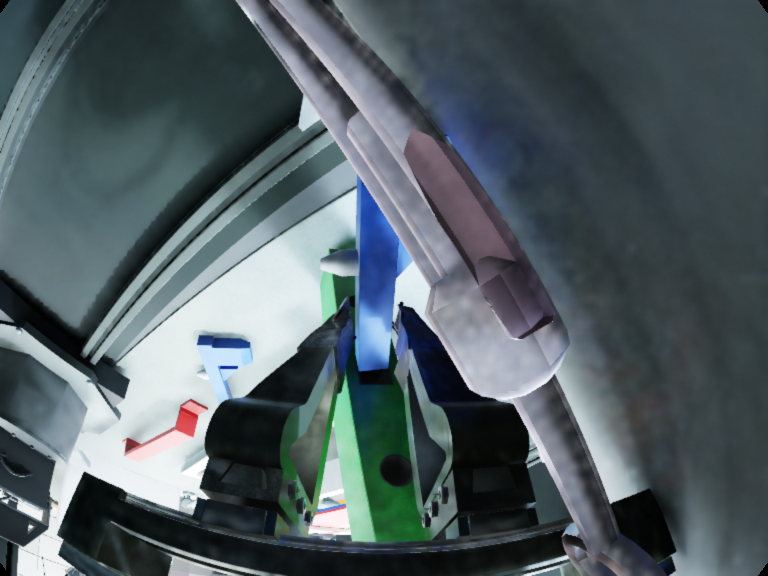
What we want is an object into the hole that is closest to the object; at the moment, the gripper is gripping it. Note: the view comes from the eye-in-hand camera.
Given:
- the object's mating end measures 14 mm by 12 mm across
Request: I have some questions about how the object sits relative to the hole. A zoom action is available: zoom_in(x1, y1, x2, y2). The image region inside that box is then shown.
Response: zoom_in(330, 270, 480, 420)
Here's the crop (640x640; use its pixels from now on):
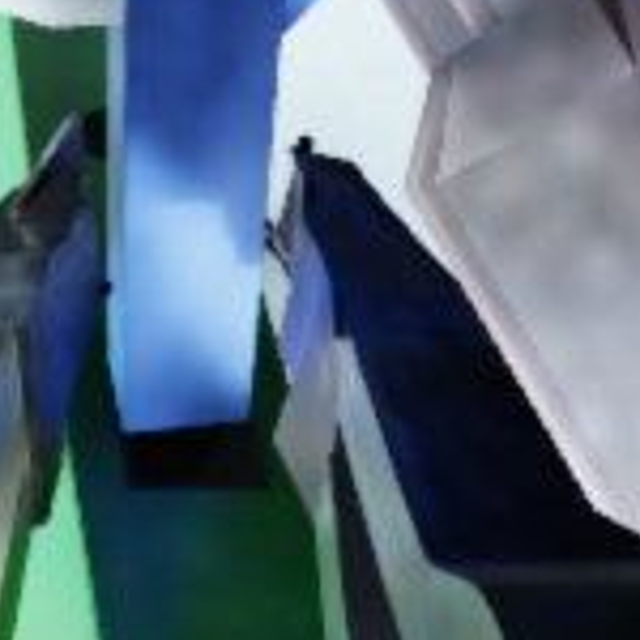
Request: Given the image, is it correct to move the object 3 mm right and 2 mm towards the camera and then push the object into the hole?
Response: Not yet. Tilt the object's tail end 15 deg right, pivoting on its leading end. Then make that move, and push it straight in.
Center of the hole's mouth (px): (189, 436)
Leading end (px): (177, 389)
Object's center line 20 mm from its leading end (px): (182, 254)
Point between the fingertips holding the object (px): (184, 196)
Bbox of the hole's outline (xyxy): [114, 387, 265, 486]
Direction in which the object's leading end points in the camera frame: [-0.05, 0.84, 0.55]
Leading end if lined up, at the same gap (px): (201, 411)
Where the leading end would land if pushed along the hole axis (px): (165, 414)
